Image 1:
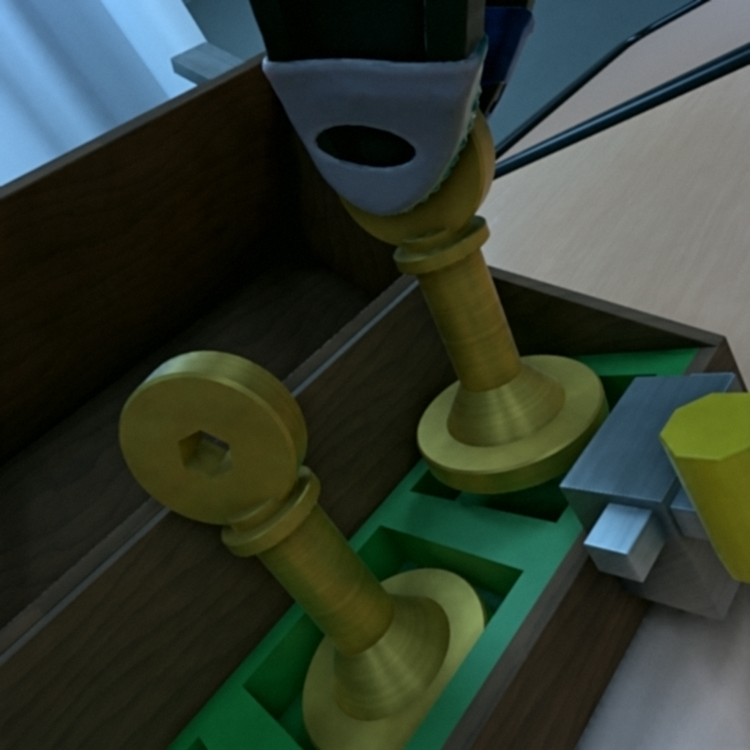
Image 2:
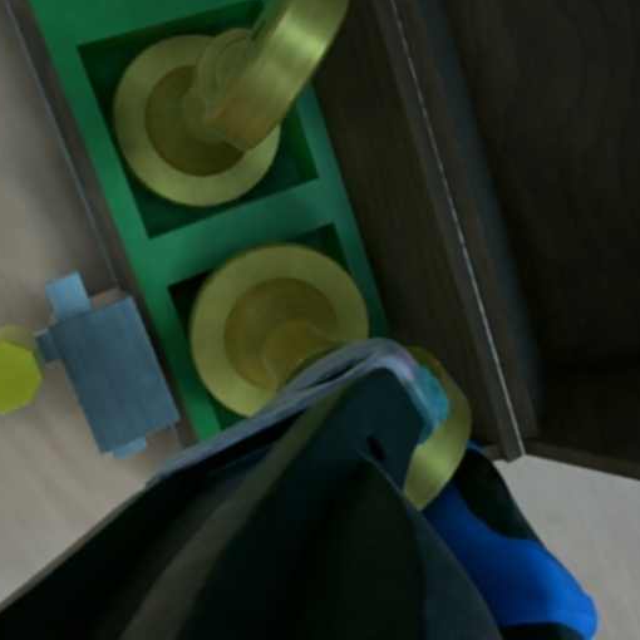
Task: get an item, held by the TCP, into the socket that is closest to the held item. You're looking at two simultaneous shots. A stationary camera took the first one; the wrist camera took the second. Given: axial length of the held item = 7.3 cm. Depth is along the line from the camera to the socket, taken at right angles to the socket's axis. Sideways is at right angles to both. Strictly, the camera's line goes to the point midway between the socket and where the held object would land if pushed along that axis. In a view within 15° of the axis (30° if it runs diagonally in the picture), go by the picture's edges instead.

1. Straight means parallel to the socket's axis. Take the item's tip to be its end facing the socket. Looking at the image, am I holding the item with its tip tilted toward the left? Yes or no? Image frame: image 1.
Yes

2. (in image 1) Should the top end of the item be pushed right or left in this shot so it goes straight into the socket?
Left.

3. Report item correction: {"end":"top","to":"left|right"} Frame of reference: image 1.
{"end":"top","to":"left"}

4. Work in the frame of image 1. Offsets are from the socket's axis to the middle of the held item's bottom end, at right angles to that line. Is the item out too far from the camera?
No

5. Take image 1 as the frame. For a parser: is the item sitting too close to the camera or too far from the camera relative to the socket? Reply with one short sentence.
It is too close to the camera.

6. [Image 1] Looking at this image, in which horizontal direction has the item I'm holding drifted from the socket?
To the left.

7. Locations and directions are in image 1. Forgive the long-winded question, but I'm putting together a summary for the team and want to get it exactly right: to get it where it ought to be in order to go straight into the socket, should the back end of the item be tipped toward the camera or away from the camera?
Away

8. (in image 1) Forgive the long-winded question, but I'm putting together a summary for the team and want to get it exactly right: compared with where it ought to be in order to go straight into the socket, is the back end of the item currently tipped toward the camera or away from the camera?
Toward
